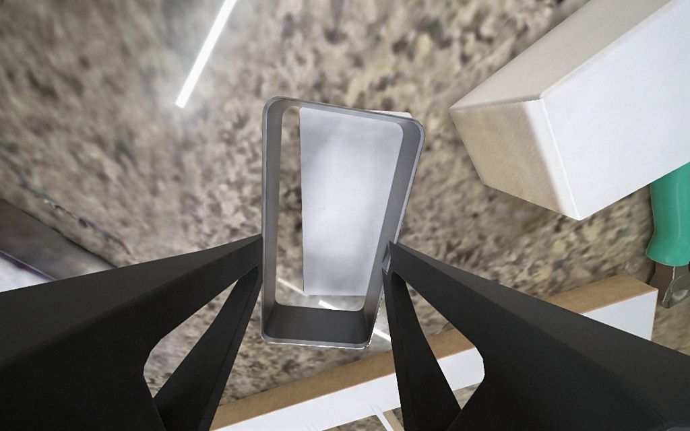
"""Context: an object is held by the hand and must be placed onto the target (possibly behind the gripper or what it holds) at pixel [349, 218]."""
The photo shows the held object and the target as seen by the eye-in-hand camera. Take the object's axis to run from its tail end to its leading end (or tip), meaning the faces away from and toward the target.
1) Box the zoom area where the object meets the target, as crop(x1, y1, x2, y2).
crop(150, 30, 550, 430)
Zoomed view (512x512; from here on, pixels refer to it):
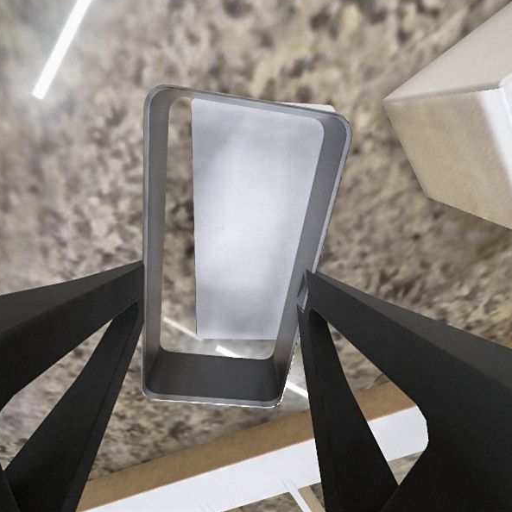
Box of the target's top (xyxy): [189, 95, 338, 341]
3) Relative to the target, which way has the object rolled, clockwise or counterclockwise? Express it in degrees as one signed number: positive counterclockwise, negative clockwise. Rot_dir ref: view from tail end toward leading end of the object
-5
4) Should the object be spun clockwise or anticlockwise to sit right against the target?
anticlockwise
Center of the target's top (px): (255, 240)
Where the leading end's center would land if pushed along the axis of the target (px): (231, 245)
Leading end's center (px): (230, 252)
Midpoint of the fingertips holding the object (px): (228, 280)
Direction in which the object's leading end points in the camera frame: [-0.04, -0.37, 0.93]
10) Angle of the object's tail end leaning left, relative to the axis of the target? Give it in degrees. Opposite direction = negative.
0
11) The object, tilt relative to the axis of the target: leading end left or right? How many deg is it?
0°
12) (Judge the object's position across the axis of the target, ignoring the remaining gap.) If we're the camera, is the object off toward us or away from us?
away from us
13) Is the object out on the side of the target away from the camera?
Yes
